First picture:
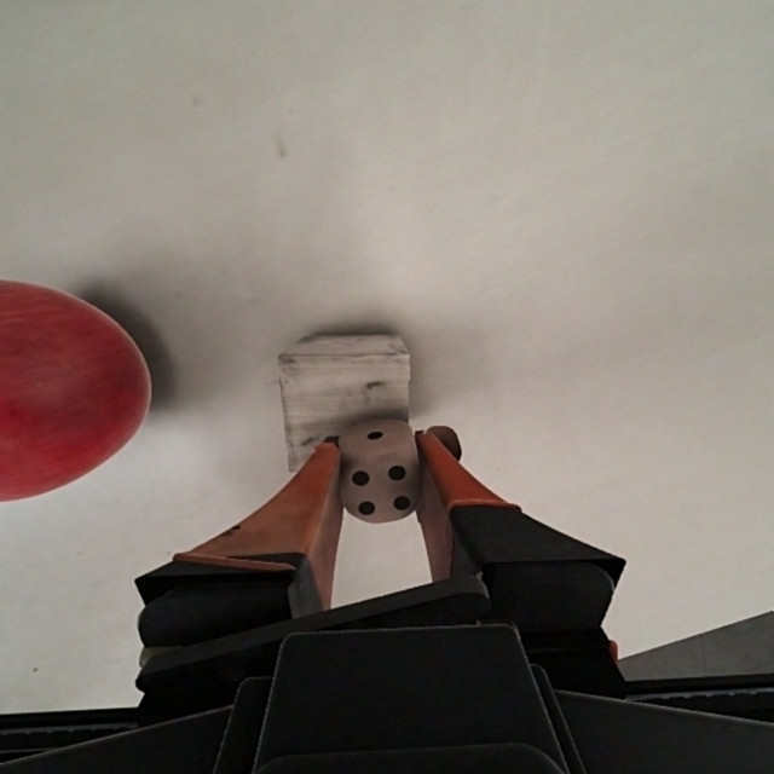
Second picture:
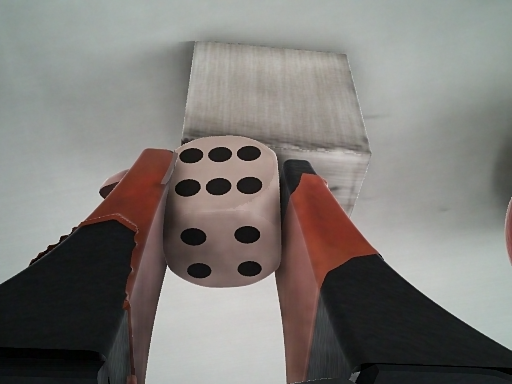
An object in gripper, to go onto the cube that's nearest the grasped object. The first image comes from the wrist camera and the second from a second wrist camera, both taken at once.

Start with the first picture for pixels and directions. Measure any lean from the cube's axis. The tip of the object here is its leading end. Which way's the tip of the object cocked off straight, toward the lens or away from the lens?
Toward
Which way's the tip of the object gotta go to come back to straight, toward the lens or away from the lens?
Away
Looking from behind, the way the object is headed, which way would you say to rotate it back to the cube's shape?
Clockwise.
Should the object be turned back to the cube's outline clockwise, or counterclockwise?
clockwise
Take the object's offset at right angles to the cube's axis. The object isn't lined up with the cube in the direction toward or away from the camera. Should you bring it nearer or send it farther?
Nearer
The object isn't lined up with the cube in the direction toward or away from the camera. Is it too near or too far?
Too far
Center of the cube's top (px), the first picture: (346, 416)
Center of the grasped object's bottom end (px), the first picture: (379, 449)
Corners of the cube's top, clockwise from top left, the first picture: (275, 355), (410, 353), (408, 470), (288, 473)
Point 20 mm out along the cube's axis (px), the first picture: (342, 439)
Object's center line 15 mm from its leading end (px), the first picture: (380, 471)
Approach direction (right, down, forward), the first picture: [-0.05, -0.29, 0.96]
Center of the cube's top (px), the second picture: (267, 212)
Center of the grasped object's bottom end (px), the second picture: (225, 175)
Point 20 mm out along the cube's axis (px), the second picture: (269, 271)
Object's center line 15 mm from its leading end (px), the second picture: (223, 217)
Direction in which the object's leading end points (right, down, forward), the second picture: [-0.02, -0.68, 0.73]
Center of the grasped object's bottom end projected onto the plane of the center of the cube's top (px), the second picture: (225, 173)
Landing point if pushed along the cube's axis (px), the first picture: (379, 448)
